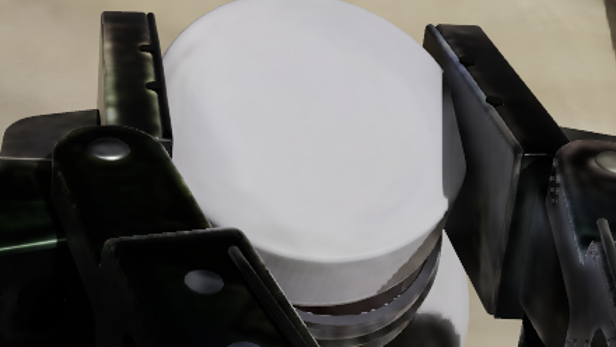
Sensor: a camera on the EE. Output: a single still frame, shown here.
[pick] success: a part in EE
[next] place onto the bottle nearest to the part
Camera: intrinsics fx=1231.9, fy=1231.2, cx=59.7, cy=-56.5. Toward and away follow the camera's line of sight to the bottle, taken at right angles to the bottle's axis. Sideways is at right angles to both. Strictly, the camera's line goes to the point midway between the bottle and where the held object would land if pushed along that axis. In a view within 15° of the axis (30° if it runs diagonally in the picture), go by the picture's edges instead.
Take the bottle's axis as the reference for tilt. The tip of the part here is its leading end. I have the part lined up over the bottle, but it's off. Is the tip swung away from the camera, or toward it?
Toward the camera.
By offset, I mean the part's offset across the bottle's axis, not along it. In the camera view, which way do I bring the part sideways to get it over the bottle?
To the right
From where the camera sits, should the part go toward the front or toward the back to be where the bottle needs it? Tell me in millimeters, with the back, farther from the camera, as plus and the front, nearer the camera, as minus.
+5.6 mm
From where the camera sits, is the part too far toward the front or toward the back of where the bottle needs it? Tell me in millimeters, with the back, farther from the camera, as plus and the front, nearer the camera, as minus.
-5.6 mm
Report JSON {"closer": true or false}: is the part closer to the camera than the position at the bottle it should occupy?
{"closer": true}
